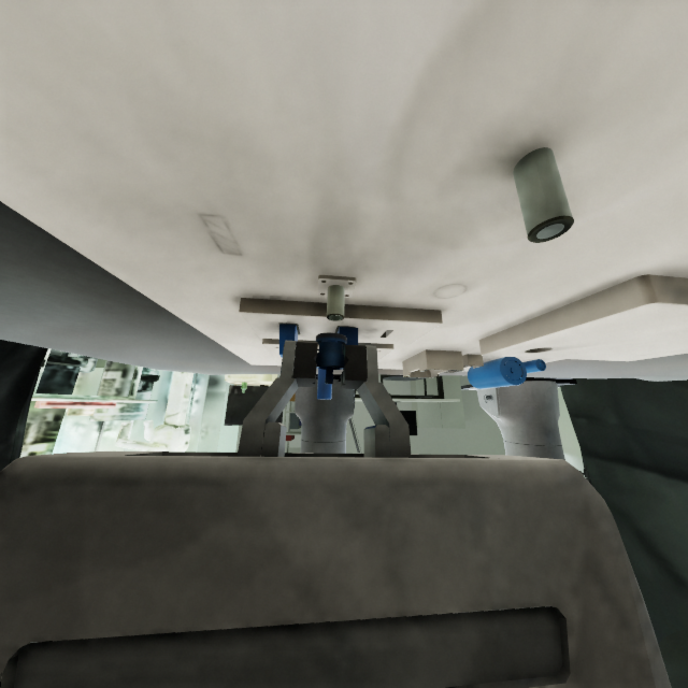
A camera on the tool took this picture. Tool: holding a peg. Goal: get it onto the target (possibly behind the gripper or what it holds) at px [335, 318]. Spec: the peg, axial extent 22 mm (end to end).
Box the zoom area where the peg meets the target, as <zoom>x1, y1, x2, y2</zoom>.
<zoom>280, 290, 390, 400</zoom>
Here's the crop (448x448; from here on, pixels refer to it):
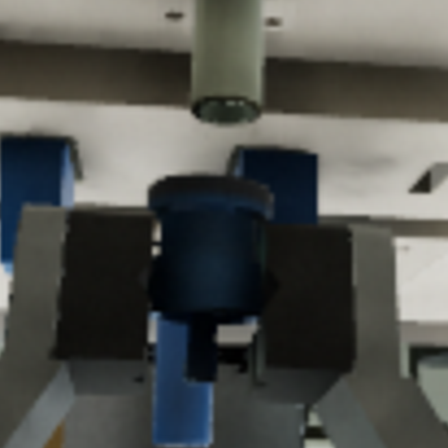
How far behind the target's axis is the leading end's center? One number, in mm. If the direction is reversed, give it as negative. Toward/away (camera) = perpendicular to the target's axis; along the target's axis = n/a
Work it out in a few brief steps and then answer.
Leading end at (210, 189), target at (226, 113)
Gap along the axis ≈ 8.0 mm
Pushed straight on, it lands at (211, 125)
Its miss has a component of 11.8 px away from the viewer
Scale that way ≈ 3.11 px/mm
Offset = 11.8 / 3.11 = 3.8 mm
So: +3.8
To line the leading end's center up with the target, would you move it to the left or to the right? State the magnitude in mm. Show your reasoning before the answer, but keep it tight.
Leading end at (210, 189), target at (226, 113)
Gap along the axis ≈ 8.0 mm
Pushed straight on, it lands at (211, 125)
Its miss has a component of 14.3 px to the left
Scale that way ≈ 8.53 px/mm
Offset = 14.3 / 8.53 = 1.7 mm
So: 1.7 mm right
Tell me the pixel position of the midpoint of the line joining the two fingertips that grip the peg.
(207, 224)
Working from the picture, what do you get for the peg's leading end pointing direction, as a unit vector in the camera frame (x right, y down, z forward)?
[0.04, -0.97, 0.23]
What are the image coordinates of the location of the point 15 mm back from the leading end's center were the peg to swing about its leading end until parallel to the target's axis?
(206, 318)
